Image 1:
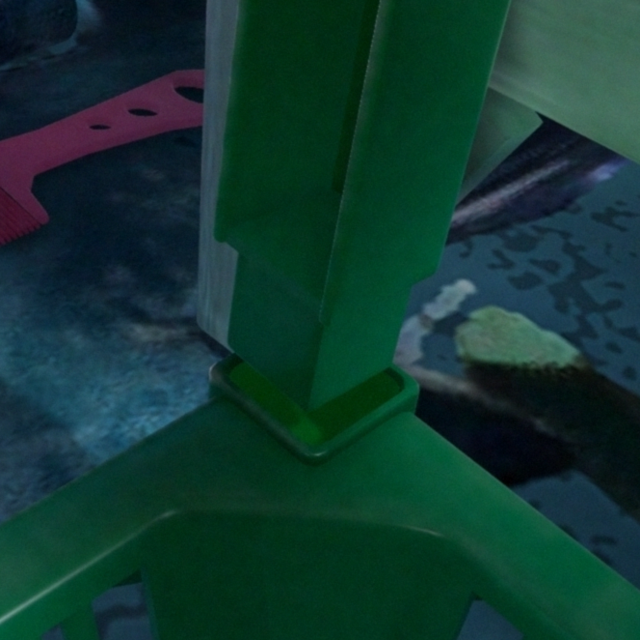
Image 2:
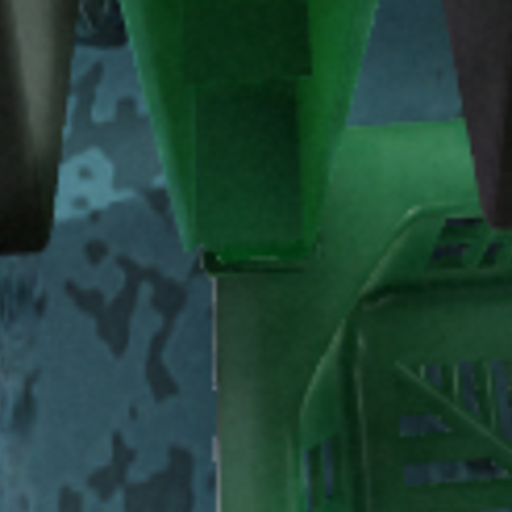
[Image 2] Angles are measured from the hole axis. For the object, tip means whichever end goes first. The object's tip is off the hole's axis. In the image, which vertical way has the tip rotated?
Down
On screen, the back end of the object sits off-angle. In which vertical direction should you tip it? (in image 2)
Down
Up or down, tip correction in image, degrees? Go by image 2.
Up 3.5°
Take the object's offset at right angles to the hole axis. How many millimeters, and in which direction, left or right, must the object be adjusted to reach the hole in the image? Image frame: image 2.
2.2 mm, right
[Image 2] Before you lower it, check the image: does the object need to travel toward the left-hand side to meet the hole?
No
